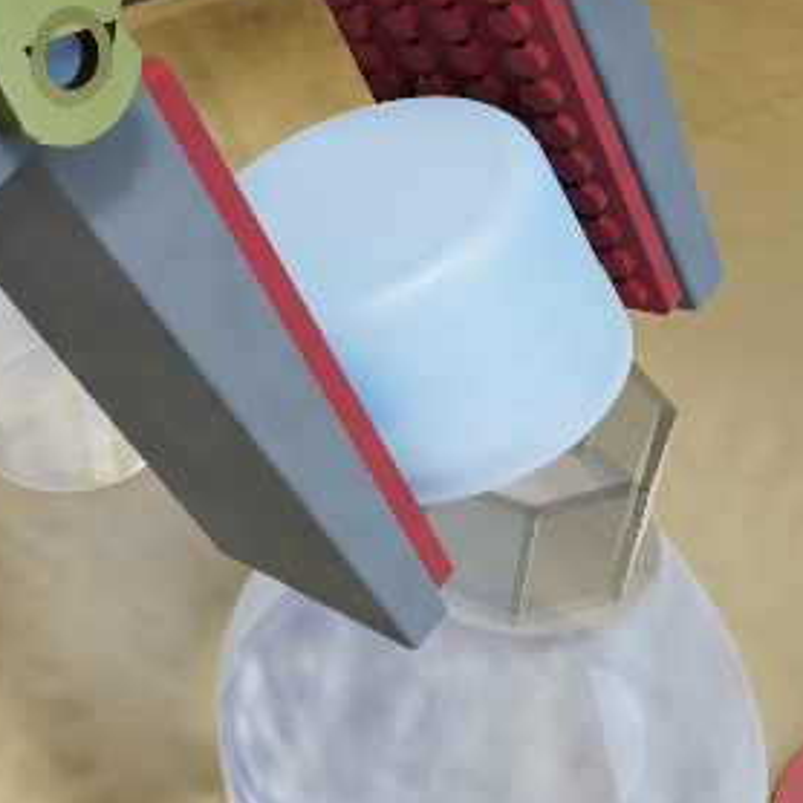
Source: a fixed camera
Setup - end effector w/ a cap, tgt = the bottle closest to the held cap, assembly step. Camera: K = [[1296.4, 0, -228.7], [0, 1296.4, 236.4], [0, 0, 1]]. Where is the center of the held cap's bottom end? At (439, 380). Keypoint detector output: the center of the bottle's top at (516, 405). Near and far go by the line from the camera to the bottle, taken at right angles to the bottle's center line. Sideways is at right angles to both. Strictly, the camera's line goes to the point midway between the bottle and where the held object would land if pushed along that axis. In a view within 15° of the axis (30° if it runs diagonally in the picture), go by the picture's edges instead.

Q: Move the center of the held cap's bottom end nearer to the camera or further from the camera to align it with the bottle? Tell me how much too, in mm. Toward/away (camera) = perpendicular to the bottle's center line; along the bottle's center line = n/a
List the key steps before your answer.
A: Bottom at (439, 380), bottle at (516, 405)
Gap along the axis ≈ 9.3 mm
Pushed straight on, it lands at (434, 442)
Its miss has a component of 49.1 px nearer to the camera
Scale that way ≈ 7.86 px/mm
Offset = 49.1 / 7.86 = 6.2 mm
Answer: Further, 6.2 mm

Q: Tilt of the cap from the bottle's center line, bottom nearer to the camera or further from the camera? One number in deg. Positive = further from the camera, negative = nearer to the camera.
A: -3

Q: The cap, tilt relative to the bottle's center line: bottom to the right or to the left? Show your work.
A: Bottom at (439, 380)
20 mm back along its center line: (350, 221)
If it were straight, that would be at (454, 222)
The difference has a component of 105.2 px to the left
At about 12.94 px/mm, that's 105.2 / 12.94 = 8.1 mm
Its top leans asin(8.1 / 20) = 24° that way, so its bottom points to the right
Answer: Right

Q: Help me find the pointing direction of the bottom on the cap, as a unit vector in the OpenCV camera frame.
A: [0.58, 0.74, 0.35]

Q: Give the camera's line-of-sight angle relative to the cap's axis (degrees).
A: 50°
